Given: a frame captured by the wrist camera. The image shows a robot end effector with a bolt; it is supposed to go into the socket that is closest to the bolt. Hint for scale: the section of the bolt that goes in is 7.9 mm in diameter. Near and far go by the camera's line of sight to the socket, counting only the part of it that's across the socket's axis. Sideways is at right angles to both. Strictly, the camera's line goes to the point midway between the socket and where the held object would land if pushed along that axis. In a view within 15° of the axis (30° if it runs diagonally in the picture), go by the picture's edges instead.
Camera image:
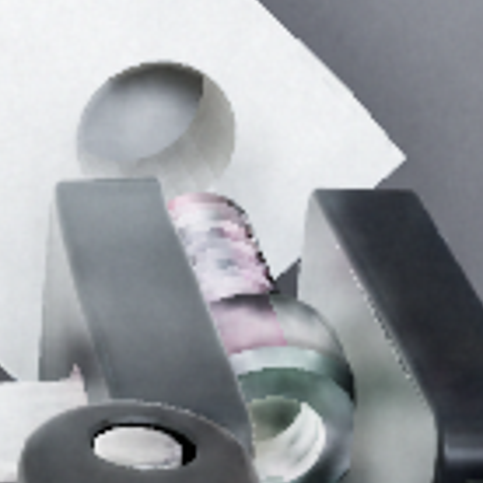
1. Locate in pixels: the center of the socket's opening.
(155, 138)

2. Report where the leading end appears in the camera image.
(195, 241)

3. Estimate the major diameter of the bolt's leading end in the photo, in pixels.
116 px

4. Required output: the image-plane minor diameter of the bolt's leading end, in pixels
95 px

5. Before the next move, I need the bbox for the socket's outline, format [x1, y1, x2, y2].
[75, 60, 236, 213]

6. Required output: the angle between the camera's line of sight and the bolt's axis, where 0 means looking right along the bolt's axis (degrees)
34 degrees

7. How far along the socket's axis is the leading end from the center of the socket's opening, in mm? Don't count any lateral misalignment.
5 mm

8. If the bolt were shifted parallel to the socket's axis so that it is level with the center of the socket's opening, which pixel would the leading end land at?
(179, 212)

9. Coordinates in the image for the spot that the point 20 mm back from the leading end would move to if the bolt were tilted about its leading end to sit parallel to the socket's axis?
(265, 364)

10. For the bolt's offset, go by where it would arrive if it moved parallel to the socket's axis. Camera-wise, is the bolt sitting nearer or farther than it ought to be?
farther

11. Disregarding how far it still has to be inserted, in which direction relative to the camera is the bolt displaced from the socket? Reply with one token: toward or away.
away

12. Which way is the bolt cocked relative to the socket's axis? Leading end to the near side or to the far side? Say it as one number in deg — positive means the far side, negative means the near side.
-7

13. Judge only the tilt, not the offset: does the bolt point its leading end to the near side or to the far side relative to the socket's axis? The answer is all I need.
Near side

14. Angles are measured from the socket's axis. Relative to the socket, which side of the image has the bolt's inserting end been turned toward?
Right

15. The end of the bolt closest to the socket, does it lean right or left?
It leans right.
